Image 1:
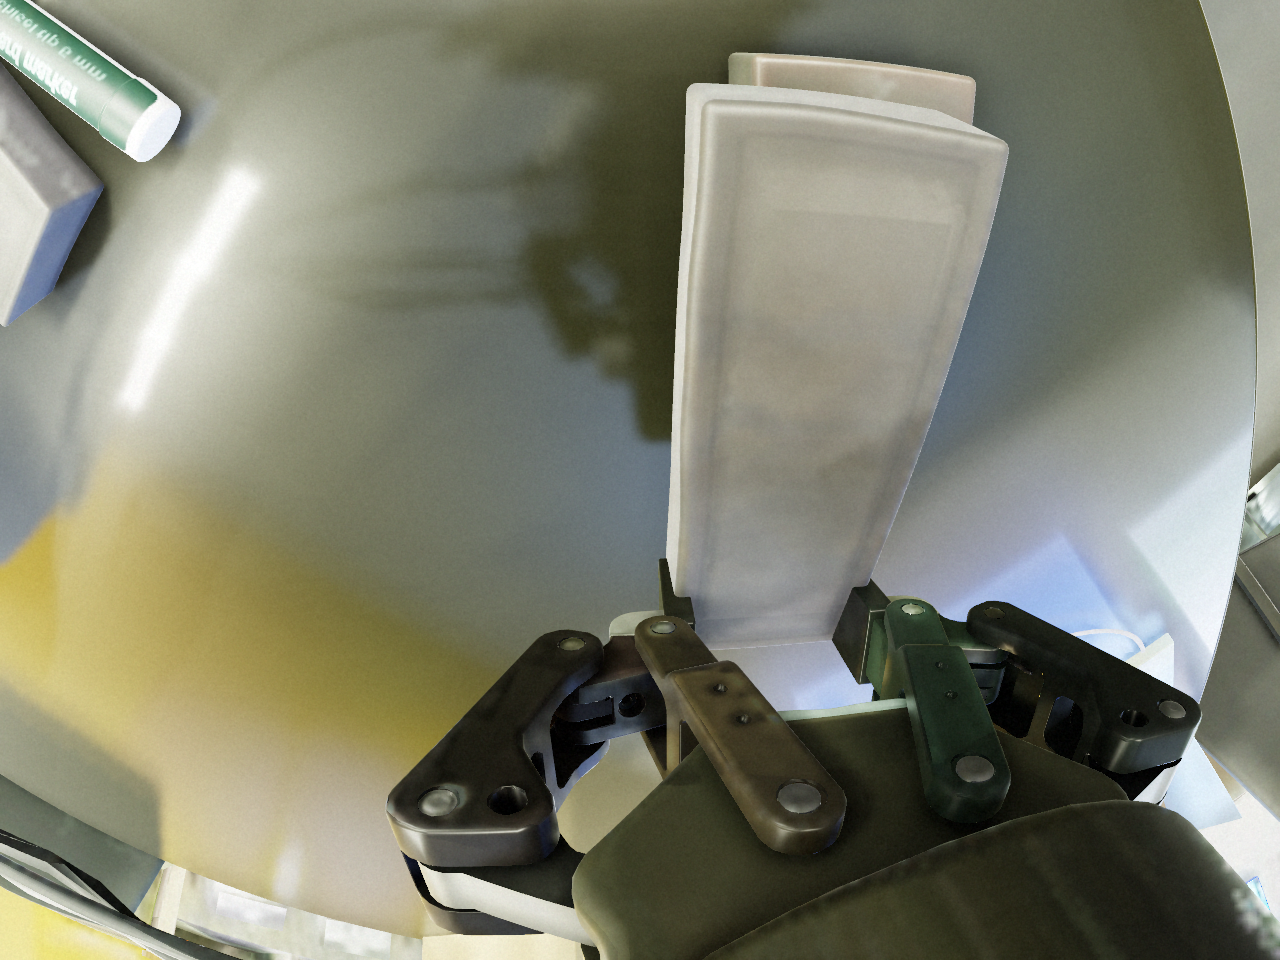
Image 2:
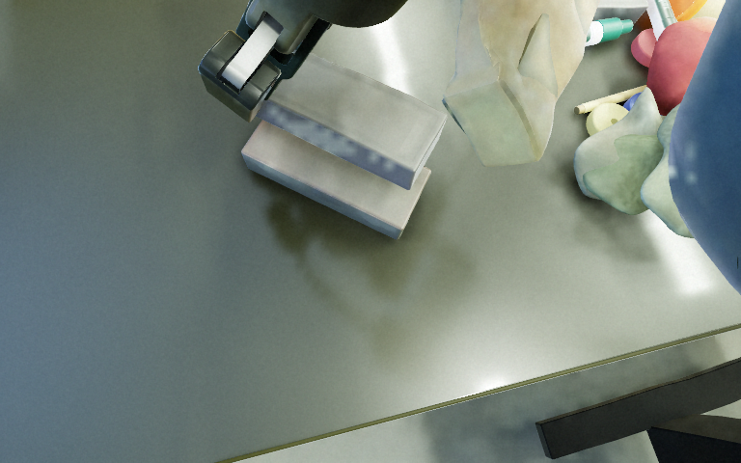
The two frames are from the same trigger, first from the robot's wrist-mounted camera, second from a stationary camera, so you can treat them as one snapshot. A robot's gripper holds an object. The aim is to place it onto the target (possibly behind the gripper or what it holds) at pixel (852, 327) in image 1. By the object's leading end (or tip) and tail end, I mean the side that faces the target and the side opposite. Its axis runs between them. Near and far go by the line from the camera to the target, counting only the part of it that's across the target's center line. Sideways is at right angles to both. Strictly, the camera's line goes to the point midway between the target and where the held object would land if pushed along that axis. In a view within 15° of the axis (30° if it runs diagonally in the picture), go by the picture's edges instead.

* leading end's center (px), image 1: (780, 390)
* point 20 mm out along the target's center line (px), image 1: (885, 369)
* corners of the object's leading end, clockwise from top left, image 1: (682, 81), (941, 109), (823, 569), (664, 576)
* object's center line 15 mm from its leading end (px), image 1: (795, 432)
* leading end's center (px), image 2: (339, 123)
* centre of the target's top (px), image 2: (337, 160)
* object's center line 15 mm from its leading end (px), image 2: (338, 109)
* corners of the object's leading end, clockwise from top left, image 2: (277, 62), (439, 137), (409, 192), (239, 109)
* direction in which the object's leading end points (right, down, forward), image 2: [-0.05, 0.37, 0.93]
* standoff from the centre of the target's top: 11 mm
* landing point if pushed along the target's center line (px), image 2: (339, 132)
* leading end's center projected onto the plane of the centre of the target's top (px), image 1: (767, 365)

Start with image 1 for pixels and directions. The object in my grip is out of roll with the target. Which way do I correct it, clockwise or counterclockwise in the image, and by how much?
Counterclockwise, by 3°.

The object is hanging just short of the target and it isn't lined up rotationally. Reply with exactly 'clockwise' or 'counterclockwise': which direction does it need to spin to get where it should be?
counterclockwise

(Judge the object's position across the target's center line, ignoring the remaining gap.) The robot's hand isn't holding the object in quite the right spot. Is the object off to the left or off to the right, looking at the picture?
It's off to the left.

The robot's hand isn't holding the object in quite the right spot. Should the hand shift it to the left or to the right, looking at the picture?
It should shift it to the right.

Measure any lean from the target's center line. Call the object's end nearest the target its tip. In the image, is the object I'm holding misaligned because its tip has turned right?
Yes

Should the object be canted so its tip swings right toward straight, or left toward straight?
Left

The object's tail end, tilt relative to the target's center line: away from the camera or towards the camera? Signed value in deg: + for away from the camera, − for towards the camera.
1

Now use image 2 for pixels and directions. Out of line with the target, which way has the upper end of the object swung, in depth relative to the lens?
Away from the lens

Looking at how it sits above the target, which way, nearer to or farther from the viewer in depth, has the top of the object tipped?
Away from the viewer
